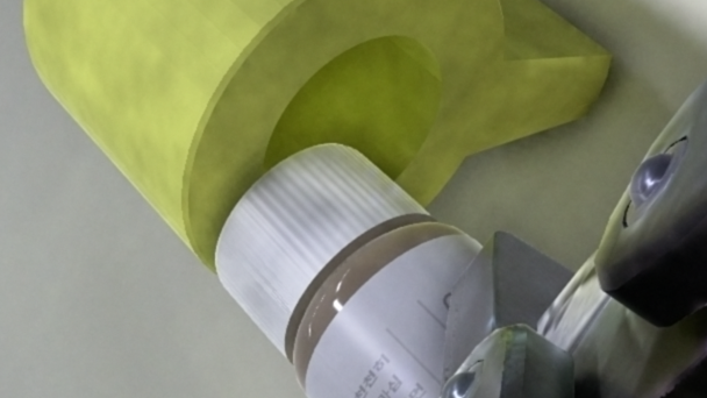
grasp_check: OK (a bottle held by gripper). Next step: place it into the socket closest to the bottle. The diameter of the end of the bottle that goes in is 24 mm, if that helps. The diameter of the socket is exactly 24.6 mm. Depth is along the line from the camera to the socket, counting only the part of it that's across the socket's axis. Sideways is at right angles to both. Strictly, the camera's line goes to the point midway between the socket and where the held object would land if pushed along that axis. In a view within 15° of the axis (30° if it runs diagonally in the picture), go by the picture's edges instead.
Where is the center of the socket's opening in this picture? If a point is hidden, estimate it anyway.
(355, 133)
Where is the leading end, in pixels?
(290, 217)
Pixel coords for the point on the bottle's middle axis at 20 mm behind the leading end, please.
(407, 335)
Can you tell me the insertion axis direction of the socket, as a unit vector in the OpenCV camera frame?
[-0.59, -0.61, 0.53]
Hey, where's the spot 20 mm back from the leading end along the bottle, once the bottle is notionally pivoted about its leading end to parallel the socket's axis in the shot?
(403, 332)
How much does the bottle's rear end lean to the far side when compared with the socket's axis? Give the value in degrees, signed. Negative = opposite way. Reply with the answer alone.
4
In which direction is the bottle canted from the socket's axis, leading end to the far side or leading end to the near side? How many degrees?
near side, 4°
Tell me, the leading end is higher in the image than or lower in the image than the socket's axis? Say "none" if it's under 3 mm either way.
lower
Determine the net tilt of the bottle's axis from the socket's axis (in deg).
4°
